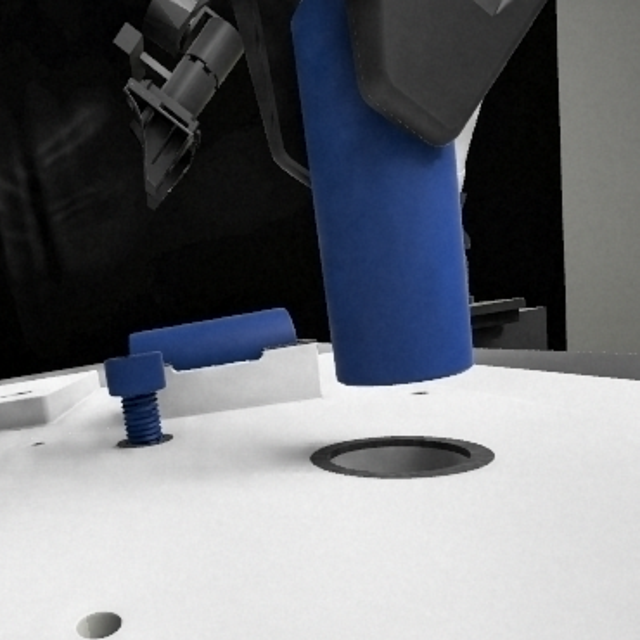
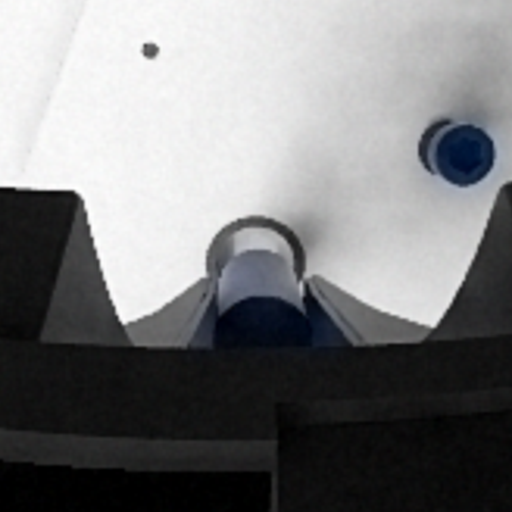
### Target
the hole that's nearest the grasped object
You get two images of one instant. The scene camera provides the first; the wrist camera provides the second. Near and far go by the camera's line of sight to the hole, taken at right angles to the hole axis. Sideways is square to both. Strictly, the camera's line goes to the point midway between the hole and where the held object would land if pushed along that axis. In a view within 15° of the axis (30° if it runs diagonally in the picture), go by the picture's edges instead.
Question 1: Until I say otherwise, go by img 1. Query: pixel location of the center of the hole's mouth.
(394, 454)

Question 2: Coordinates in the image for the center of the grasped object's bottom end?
(401, 375)

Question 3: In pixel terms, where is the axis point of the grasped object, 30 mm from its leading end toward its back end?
(376, 152)

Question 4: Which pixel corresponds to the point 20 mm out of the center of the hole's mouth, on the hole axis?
(382, 313)

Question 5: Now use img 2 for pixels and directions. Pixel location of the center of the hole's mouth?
(255, 264)

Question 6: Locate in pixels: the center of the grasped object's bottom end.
(257, 285)

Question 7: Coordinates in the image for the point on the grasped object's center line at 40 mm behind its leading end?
(261, 330)

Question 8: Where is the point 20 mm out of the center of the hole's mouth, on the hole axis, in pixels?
(256, 284)

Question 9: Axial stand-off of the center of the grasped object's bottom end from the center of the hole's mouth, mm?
11.0 mm

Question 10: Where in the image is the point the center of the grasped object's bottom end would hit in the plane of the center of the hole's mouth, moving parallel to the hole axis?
(257, 274)

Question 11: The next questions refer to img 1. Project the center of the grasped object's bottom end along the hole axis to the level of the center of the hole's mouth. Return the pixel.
(406, 450)

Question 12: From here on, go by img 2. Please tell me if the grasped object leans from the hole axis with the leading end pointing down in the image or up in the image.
down

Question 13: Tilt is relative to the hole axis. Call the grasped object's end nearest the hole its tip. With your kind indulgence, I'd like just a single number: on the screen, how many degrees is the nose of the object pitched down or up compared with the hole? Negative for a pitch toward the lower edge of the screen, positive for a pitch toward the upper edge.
-2°

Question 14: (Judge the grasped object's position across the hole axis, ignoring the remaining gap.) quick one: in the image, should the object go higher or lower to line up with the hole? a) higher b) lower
a

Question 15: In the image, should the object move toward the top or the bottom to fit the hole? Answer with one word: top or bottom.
top
